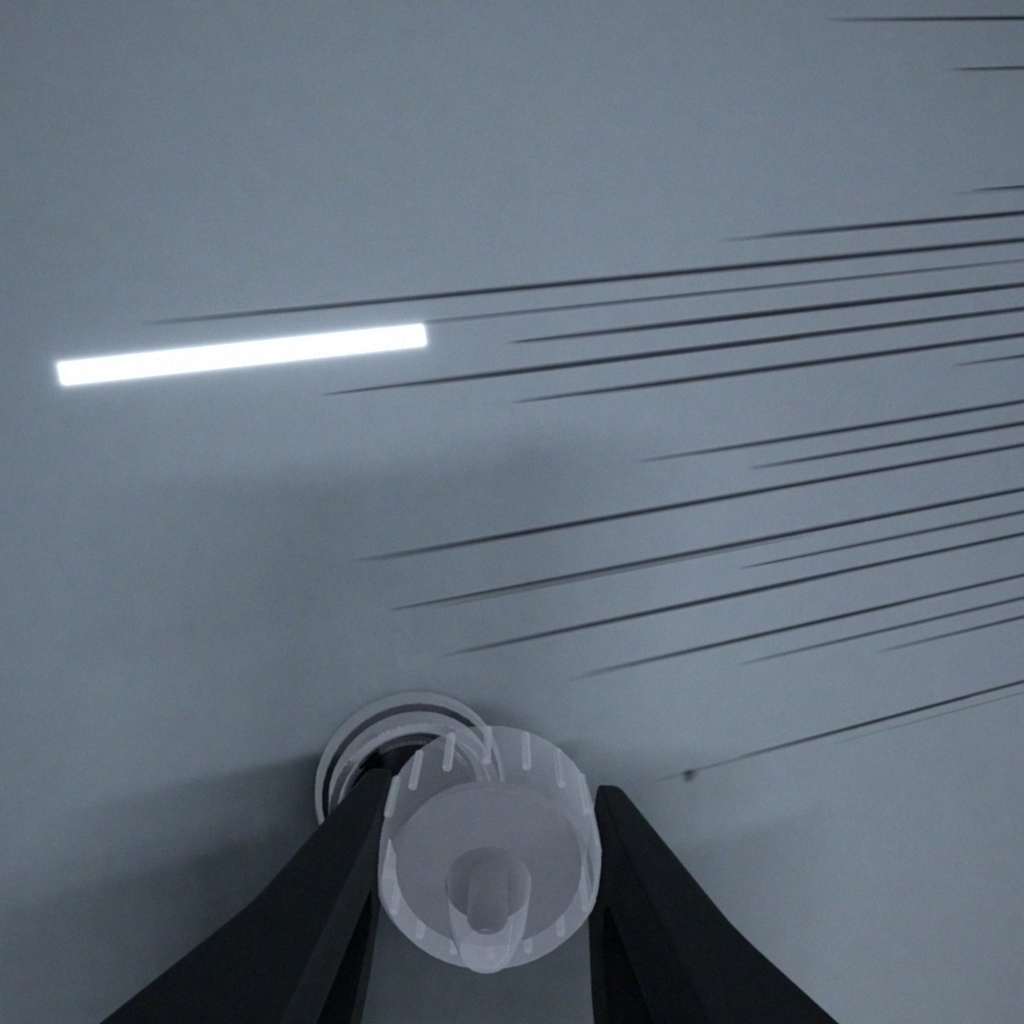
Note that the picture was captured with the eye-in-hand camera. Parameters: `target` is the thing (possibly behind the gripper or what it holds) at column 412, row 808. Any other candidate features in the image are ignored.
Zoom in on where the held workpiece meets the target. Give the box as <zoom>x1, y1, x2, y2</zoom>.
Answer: <zoom>240, 584, 680, 1024</zoom>
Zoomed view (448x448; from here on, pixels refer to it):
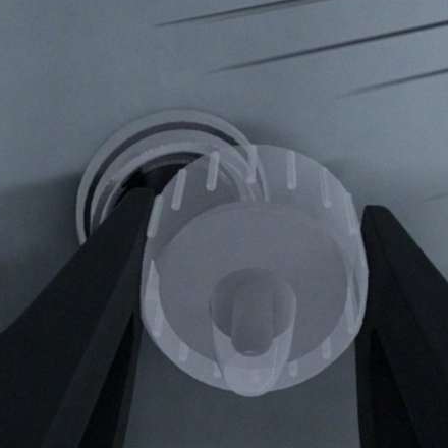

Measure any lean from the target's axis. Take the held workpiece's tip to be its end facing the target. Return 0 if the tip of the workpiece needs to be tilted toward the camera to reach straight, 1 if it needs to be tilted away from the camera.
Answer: 1

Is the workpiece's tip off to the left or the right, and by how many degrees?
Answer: The right, 15°

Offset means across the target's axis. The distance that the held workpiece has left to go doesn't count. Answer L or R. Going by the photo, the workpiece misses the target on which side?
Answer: R

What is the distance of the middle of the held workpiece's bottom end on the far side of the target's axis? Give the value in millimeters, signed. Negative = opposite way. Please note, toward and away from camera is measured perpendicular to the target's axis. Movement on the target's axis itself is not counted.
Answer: +3.2

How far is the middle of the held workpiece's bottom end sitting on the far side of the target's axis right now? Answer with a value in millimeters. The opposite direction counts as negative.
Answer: +3.2
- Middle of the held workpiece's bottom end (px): [254, 239]
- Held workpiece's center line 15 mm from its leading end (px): [252, 317]
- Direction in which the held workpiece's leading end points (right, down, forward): [-0.01, -0.23, 0.97]
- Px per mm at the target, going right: 7.1
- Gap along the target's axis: 5.5 mm
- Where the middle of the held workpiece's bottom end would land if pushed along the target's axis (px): [246, 221]
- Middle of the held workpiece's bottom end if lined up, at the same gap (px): [179, 247]
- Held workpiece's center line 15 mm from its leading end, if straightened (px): [280, 300]
